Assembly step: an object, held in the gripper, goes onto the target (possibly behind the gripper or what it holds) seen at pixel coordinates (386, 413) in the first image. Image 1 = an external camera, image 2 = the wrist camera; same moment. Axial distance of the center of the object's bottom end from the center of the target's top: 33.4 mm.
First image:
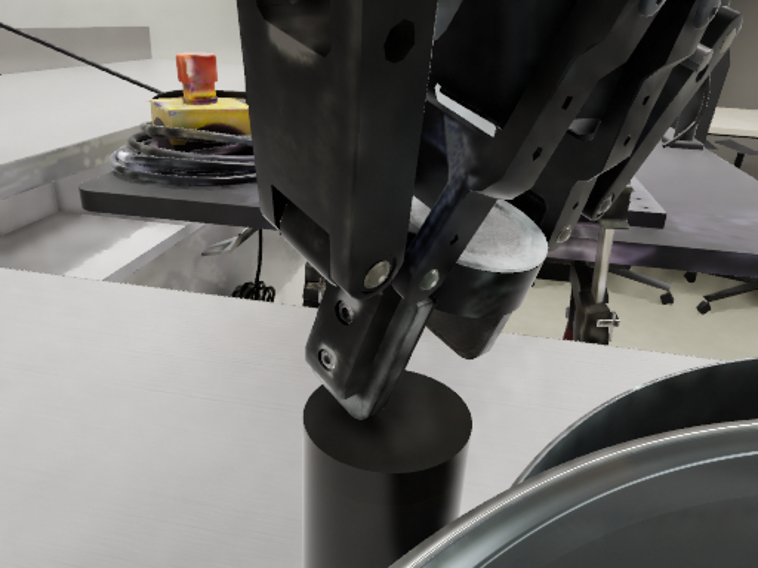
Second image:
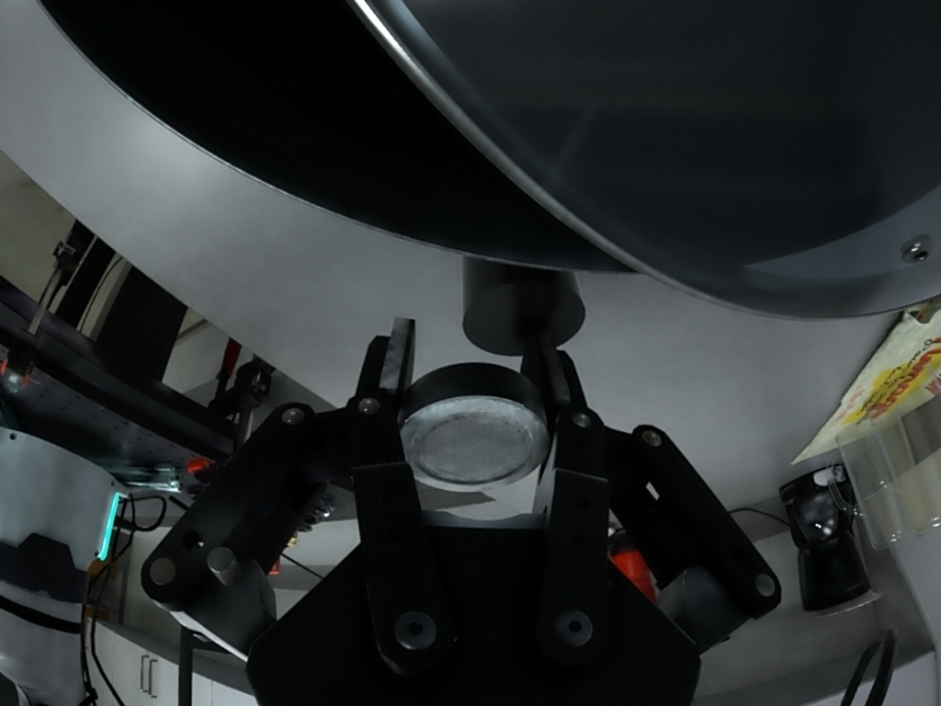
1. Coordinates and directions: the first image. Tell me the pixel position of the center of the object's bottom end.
(445, 263)
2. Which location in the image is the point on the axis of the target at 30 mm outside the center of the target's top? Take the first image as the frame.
(394, 300)
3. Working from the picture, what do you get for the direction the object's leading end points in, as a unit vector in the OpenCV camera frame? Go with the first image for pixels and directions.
[-0.26, 0.80, 0.53]
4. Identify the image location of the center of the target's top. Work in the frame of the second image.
(524, 323)
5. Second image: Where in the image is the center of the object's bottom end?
(471, 415)
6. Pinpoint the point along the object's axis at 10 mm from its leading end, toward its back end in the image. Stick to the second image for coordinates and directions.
(472, 443)
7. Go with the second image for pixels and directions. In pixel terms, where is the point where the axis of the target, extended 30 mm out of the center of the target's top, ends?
(535, 404)
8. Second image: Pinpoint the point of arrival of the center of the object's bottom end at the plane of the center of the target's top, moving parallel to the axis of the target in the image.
(467, 322)
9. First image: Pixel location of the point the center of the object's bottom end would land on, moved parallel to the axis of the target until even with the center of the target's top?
(433, 381)
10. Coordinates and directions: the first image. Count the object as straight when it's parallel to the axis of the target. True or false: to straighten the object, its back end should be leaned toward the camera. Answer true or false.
false
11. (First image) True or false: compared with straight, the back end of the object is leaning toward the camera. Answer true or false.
true
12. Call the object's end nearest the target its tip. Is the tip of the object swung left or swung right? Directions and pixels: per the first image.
It's swung left.
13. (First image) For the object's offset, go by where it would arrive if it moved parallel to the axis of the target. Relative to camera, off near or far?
Far
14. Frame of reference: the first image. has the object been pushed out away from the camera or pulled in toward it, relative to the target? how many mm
pushed out away from the camera, 15.6 mm
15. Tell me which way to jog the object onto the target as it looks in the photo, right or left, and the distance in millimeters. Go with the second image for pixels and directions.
Right, 18.7 millimeters
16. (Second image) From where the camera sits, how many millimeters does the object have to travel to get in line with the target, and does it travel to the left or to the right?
18.7 mm, to the right
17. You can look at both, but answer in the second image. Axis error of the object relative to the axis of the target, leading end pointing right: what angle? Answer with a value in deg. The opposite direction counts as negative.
-1
